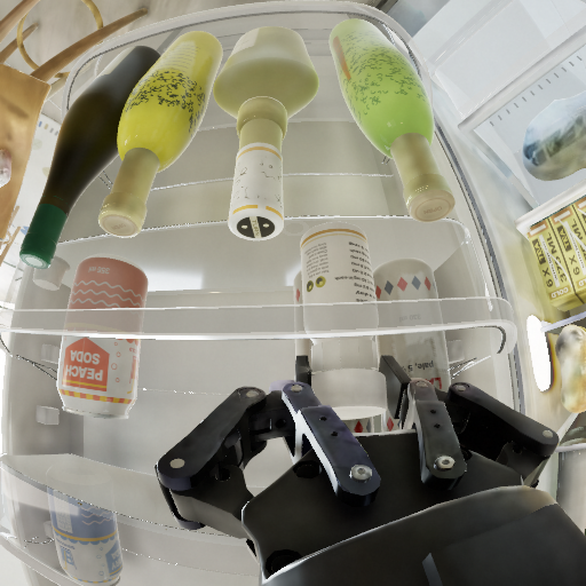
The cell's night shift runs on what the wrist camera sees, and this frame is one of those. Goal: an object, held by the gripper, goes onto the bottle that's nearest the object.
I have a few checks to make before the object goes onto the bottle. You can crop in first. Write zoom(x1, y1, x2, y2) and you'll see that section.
zoom(280, 320, 420, 460)
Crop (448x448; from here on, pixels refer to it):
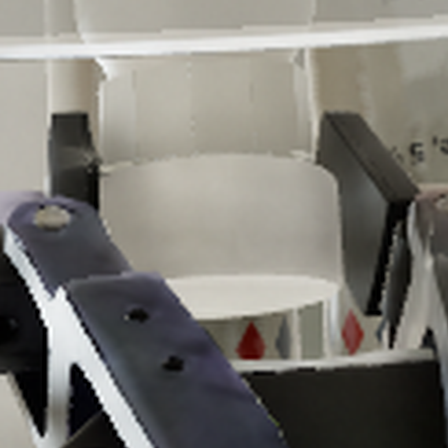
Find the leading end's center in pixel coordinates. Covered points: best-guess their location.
(209, 194)
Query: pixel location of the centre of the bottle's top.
(207, 165)
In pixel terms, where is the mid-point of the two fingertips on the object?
(198, 161)
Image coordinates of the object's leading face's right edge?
(336, 185)
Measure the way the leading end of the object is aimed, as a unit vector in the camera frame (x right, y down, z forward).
[0.03, -0.83, 0.55]
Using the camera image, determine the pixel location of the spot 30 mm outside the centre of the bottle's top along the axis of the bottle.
(214, 332)
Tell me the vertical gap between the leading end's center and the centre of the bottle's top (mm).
5.5
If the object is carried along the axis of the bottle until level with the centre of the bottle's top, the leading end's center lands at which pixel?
(207, 163)
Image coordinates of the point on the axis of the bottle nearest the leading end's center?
(208, 196)
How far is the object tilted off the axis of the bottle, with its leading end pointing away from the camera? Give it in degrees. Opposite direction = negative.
13
